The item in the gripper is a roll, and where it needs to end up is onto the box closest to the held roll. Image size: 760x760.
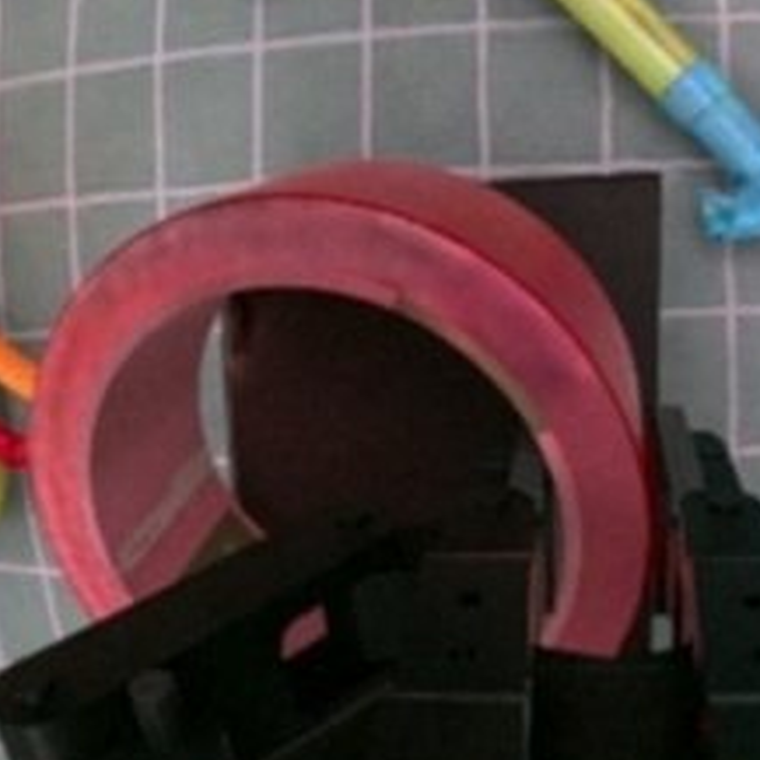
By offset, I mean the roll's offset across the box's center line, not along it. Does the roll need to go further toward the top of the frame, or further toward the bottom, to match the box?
Further toward the bottom
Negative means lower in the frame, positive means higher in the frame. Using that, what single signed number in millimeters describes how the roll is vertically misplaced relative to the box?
+8.7 mm
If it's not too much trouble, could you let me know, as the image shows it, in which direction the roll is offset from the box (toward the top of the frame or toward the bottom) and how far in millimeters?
Toward the top of the frame, 8.7 mm
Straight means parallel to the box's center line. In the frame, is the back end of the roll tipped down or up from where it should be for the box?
down
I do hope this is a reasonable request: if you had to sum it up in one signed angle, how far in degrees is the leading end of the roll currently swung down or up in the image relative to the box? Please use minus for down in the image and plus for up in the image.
+10°
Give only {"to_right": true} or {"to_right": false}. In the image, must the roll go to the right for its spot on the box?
{"to_right": true}
